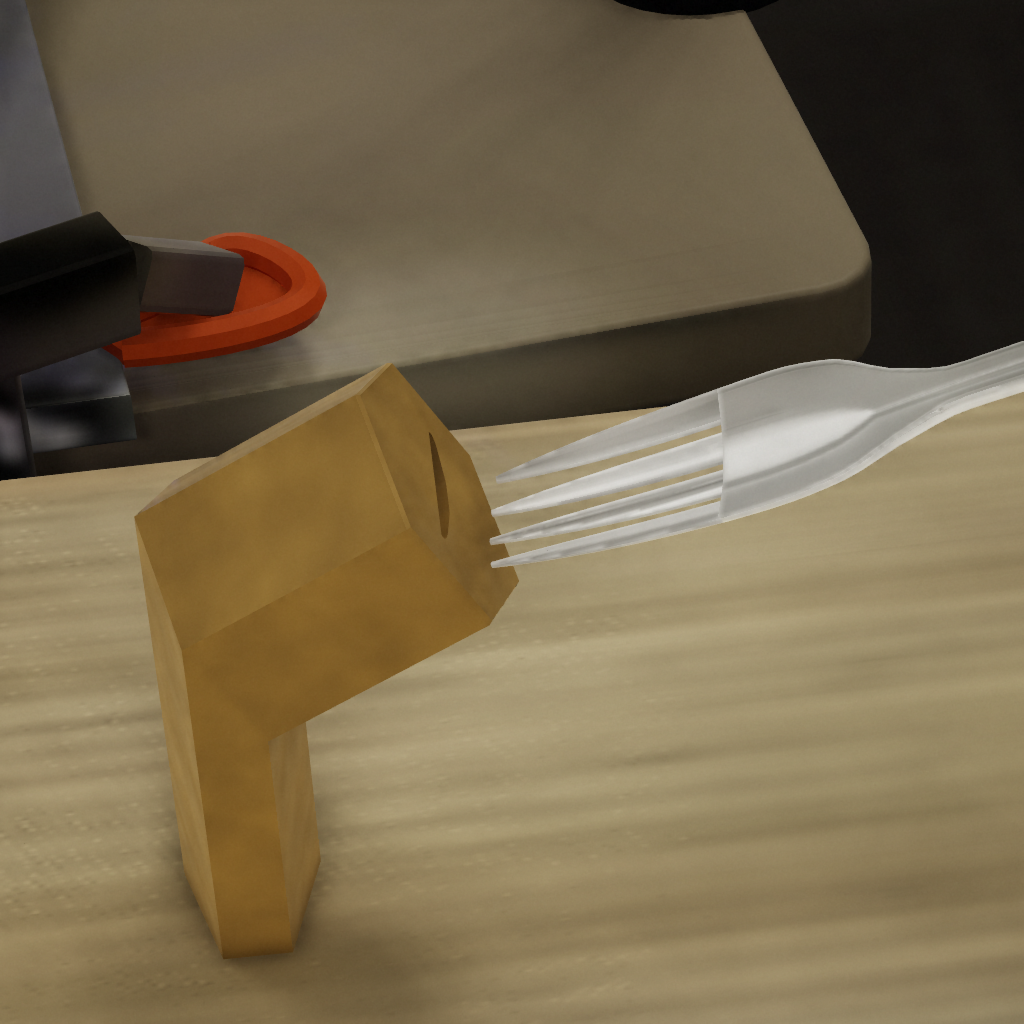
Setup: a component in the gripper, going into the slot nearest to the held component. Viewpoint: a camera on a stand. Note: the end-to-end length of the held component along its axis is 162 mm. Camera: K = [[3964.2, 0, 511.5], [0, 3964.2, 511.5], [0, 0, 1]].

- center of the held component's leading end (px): [490, 525]
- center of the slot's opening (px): [441, 490]
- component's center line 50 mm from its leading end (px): [819, 431]
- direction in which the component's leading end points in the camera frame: [-0.91, 0.26, 0.33]
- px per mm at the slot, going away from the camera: 2.0
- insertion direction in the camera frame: [-0.85, 0.45, 0.28]
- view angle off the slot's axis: 73.2°
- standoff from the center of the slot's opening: 4.5 mm
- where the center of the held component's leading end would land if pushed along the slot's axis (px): [463, 540]

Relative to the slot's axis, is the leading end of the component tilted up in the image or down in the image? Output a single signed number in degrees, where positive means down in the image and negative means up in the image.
-11.3

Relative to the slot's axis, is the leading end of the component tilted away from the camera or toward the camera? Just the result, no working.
away

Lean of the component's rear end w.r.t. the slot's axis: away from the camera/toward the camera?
toward

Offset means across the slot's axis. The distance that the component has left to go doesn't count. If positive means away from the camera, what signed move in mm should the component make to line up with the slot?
+2.1 mm
